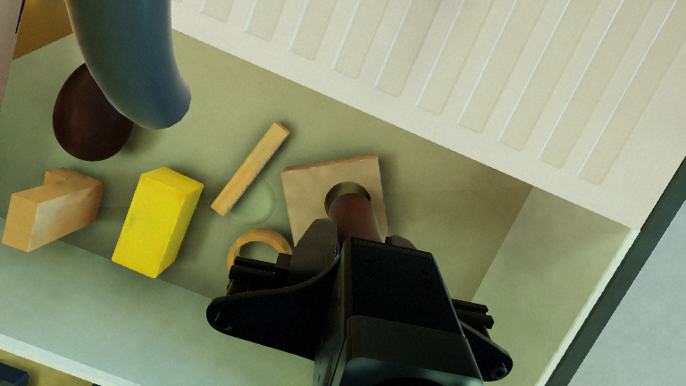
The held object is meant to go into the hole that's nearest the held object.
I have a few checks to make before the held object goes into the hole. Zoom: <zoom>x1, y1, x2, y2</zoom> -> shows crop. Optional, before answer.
<zoom>290, 160, 400, 270</zoom>
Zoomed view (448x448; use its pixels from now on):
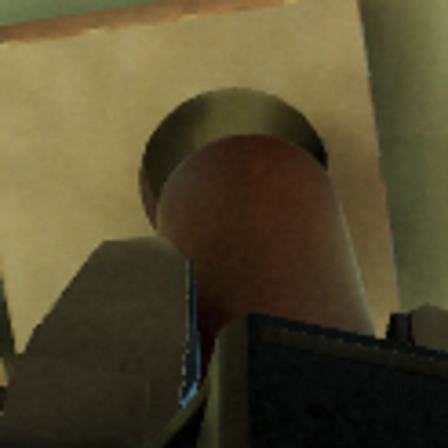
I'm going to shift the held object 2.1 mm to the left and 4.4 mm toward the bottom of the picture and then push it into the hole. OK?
Not yet. That move goes the wrong way. Tilt the held object's rear end 2° to the left and 5° toward the top of the picture, pivoting on its leading end. Move the held object 2.1 mm to the left and 4.4 mm toward the top of the picture. Then push it straight in.
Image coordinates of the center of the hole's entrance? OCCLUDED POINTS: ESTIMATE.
(235, 181)
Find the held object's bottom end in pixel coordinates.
(249, 220)
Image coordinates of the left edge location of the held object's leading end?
(156, 221)
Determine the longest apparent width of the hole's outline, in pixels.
191
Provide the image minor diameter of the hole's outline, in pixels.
184
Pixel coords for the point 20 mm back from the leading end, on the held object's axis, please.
(254, 272)
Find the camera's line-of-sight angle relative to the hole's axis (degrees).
14
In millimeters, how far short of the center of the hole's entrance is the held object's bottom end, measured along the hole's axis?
Hard to tell from nearly end-on: about 0 to 14 mm. A look from the side would settle it.
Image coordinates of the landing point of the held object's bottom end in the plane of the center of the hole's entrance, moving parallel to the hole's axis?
(249, 210)
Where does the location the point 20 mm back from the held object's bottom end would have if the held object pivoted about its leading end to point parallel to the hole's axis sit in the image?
(248, 260)
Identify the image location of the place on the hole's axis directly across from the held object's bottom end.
(234, 191)
